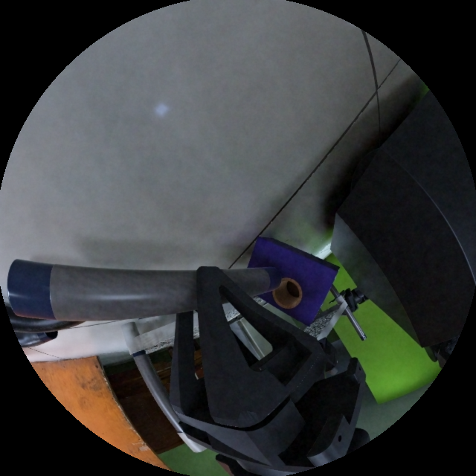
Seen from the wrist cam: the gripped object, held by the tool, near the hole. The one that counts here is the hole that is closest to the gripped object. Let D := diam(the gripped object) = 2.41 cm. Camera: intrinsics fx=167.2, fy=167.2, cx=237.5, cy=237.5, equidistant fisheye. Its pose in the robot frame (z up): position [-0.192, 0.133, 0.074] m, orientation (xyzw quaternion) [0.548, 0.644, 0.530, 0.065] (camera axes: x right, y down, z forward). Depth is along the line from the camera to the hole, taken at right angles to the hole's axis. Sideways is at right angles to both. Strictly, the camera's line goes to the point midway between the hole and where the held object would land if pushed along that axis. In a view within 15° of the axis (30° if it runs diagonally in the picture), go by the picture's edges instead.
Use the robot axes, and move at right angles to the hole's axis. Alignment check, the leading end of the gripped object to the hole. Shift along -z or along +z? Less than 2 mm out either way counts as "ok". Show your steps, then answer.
Move down in the image ≈ 21.7 mm, along [0.14, -0.04, 0.99]
Move farther from the camera ≈ 1.9 mm, along [0.94, -0.30, -0.14]
z: 21.7 × 0.99 + 1.9 × -0.14 = 21.2 mm
Answer: +z
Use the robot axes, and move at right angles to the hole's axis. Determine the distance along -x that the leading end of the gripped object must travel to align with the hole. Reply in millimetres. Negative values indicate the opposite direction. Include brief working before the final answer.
Move down in the image ≈ 21.7 mm, along [0.14, -0.04, 0.99]
Move farther from the camera ≈ 1.9 mm, along [0.94, -0.30, -0.14]
x: 21.7 × 0.14 + 1.9 × 0.94 = 4.8 mm
Answer: -4.8
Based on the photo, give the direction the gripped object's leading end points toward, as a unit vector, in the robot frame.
[0.30, 0.95, 0.09]
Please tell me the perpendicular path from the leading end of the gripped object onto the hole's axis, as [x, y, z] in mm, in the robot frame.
[4.7, -1.5, 21.2]
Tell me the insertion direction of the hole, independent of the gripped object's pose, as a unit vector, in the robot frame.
[0.31, 0.95, 0.00]
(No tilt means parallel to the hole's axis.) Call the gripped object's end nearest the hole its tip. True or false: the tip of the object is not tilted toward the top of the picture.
True
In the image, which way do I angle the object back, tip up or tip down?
Tip up
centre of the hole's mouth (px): [286, 293]
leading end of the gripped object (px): [271, 278]
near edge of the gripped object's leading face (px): [280, 273]
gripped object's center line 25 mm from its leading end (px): [256, 281]
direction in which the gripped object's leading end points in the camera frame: [0.66, 0.11, 0.74]
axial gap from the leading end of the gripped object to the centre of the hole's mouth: 20.9 mm
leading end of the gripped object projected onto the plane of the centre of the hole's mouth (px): [279, 275]
